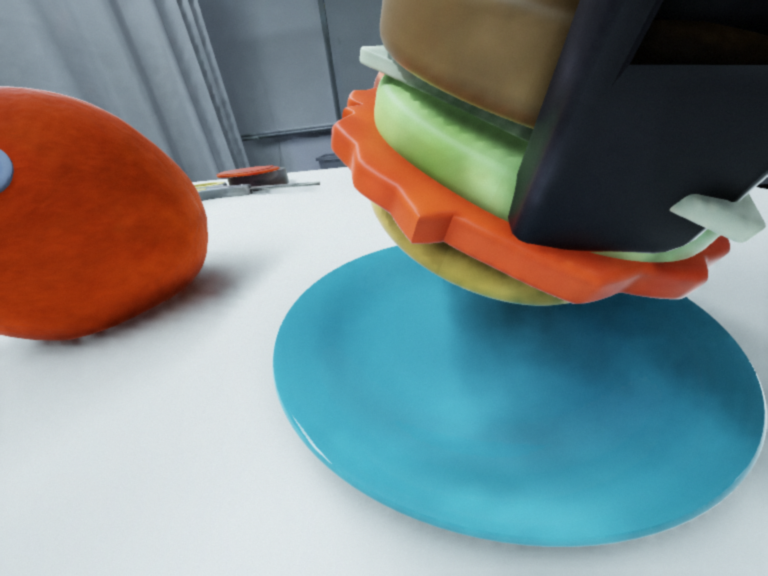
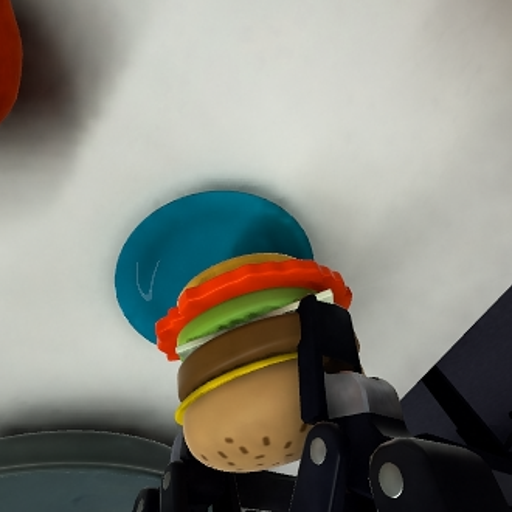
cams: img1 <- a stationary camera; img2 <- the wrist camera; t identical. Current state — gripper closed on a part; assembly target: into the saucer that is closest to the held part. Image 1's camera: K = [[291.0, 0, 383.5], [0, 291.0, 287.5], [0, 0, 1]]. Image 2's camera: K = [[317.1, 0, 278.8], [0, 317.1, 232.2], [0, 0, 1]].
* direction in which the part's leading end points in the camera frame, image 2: [-0.25, -0.74, 0.62]
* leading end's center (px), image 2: (247, 291)
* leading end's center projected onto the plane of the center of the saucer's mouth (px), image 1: (479, 280)
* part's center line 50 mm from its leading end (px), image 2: (273, 411)
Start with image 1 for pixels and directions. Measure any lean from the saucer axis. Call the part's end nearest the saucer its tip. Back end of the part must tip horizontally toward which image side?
Left
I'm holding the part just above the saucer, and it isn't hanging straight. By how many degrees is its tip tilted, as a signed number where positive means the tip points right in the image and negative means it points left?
-19°
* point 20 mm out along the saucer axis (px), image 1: (471, 227)
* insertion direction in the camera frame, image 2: [-0.23, -0.41, 0.88]
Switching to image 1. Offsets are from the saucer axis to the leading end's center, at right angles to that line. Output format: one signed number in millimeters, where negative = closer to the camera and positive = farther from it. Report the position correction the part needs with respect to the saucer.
-12
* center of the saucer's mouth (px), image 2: (221, 282)
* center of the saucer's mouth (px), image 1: (468, 301)
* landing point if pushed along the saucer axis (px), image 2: (242, 270)
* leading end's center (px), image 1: (484, 218)
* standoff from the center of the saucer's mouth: 19 mm
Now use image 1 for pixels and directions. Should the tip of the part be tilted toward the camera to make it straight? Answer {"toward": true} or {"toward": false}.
{"toward": true}
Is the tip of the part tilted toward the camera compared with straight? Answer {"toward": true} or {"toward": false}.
{"toward": false}
